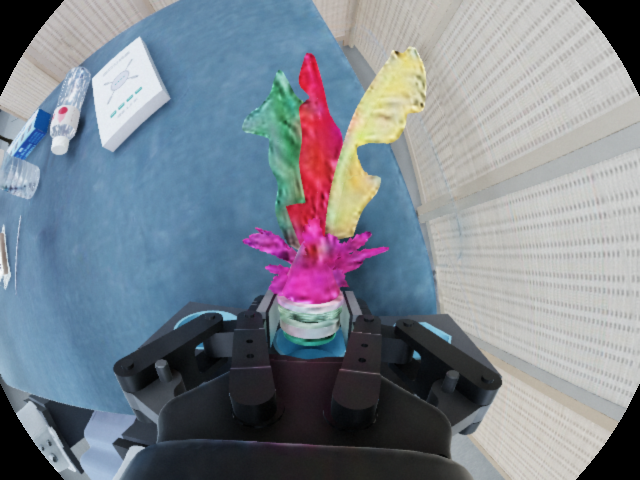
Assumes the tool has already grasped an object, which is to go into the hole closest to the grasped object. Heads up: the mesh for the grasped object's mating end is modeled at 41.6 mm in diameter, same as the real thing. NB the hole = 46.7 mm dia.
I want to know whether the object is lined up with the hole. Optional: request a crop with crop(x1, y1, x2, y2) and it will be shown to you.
crop(120, 0, 500, 380)
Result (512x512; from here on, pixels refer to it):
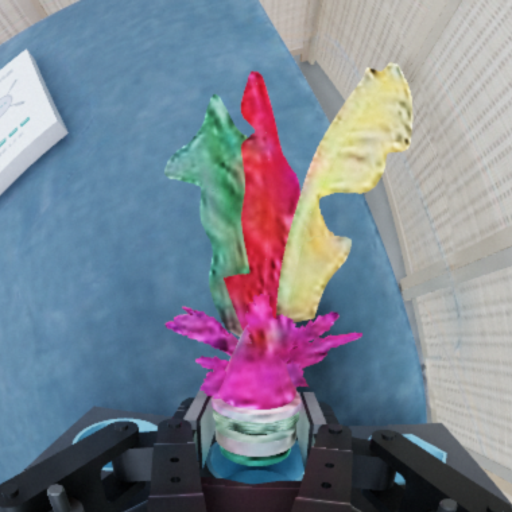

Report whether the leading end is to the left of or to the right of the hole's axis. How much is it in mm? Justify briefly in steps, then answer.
Leading end at (255, 447), hole at (259, 457)
Gap along the axis ≈ 3.4 mm
Pushed straight in, it lands at (255, 453)
Its miss has a component of 4.2 px to the left
Scale that way ≈ 2.06 px/mm
Offset = 4.2 / 2.06 = 2.0 mm
Answer: Left, 2.0 mm

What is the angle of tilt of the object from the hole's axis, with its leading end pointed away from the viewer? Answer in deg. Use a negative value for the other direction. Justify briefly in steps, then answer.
If it were straight, the object would be seen about 56° from end-on
It's seen about 60° from end-on
Its tail end leans 60 - 56 = 4° away from the viewer, so its leading end points toward the viewer
Answer: -4

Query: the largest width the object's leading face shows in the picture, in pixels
71 px

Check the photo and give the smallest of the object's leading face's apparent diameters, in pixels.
35 px

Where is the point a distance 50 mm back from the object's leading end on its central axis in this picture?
(258, 348)

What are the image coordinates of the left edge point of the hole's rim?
(211, 455)

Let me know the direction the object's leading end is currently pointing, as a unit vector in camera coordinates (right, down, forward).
[-0.04, 0.99, 0.14]

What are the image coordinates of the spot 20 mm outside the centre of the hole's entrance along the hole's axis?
(260, 422)
